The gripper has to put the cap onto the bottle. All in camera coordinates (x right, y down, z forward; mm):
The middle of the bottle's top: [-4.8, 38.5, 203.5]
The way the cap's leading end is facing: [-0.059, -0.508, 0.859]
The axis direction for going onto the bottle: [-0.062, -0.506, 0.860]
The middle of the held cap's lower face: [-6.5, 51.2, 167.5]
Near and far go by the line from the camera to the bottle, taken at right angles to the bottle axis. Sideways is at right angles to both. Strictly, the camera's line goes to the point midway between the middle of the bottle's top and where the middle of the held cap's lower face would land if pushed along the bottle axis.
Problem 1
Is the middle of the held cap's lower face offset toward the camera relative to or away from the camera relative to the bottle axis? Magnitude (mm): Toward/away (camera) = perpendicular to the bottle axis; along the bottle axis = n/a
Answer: 7.4 mm toward
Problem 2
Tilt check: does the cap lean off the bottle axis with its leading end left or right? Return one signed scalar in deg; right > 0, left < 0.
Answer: 0
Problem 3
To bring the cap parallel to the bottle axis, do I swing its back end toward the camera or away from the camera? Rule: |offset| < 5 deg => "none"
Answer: none
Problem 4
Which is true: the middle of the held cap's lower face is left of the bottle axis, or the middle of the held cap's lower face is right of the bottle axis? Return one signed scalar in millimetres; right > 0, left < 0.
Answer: -3.9
